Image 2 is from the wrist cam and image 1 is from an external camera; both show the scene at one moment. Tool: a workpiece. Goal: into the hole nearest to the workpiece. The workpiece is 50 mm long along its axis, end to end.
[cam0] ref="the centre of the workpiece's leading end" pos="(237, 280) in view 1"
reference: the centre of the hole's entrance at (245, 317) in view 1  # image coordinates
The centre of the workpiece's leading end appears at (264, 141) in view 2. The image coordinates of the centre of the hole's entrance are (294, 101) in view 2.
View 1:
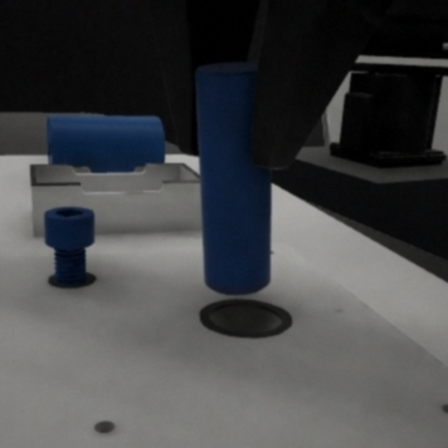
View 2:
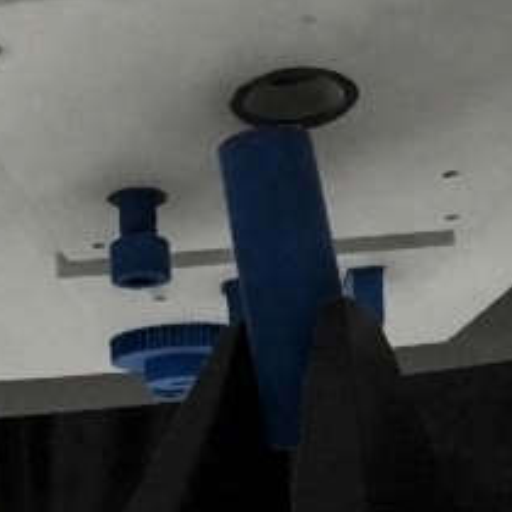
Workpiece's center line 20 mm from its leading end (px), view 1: (235, 202)
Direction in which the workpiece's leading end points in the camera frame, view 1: [0.04, 0.91, 0.41]
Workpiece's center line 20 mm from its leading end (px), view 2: (284, 257)
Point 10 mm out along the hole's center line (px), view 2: (300, 153)
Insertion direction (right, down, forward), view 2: [-0.11, -0.95, 0.28]
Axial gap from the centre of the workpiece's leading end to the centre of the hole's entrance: 7.1 mm
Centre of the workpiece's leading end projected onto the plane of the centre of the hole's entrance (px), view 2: (260, 104)
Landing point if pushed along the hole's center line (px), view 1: (235, 307)
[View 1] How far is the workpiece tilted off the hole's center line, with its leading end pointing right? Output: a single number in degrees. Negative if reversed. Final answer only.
4.2
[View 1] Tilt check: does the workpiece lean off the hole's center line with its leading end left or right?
Right
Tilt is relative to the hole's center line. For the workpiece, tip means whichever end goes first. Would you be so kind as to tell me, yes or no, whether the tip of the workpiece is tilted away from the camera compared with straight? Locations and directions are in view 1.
Yes
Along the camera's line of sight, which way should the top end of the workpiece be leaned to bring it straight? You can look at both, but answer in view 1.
Away from the camera
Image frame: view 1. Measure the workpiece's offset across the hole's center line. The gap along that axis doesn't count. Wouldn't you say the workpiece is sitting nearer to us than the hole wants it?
No
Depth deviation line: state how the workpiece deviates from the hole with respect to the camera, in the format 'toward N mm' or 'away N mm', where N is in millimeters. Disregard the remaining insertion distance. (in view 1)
away 5.2 mm
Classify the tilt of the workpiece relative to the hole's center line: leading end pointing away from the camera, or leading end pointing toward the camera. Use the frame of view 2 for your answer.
Toward
